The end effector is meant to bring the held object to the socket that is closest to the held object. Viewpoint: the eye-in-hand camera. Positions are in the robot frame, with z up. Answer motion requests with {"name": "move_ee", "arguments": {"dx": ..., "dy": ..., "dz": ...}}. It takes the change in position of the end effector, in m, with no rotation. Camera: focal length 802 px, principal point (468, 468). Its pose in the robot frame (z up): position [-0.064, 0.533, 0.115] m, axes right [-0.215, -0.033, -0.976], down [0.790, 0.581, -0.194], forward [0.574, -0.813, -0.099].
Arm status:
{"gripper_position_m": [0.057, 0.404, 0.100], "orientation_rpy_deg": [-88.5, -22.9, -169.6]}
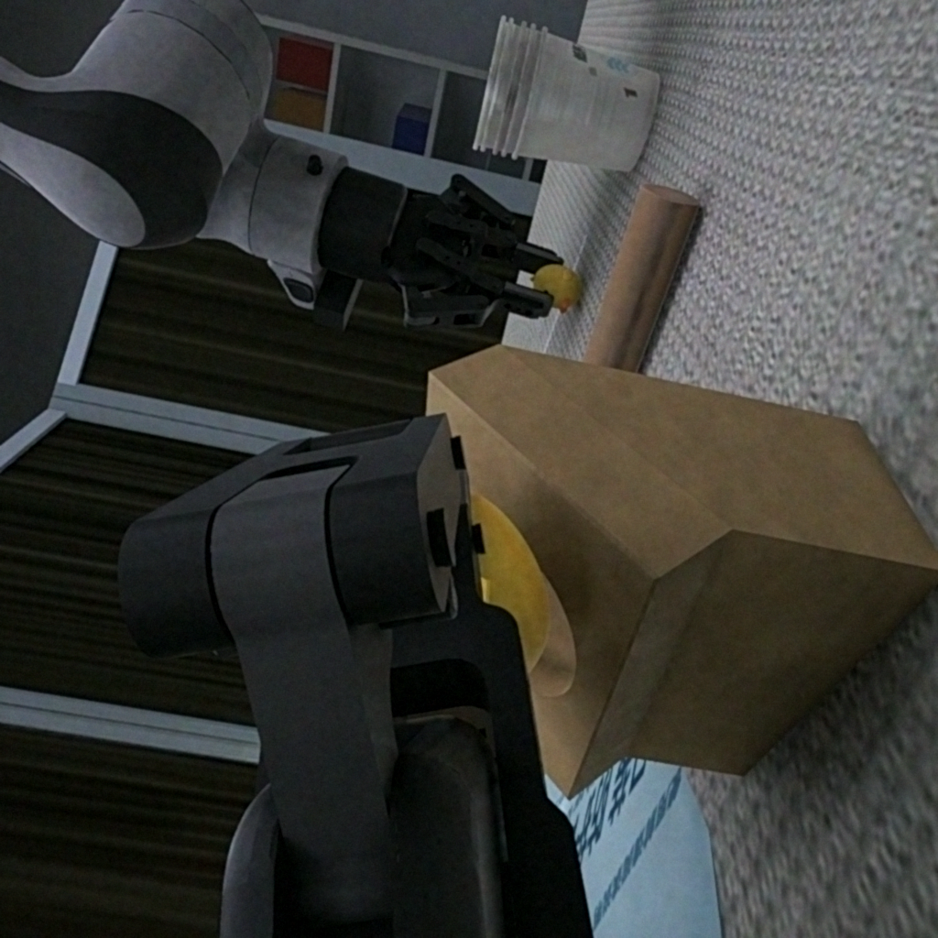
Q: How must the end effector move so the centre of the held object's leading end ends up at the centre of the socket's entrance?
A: {"name": "move_ee", "arguments": {"dx": 0.023, "dy": -0.010, "dz": -0.008}}
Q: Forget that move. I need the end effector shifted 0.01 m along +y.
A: {"name": "move_ee", "arguments": {"dx": 0.000, "dy": 0.010, "dz": 0.000}}
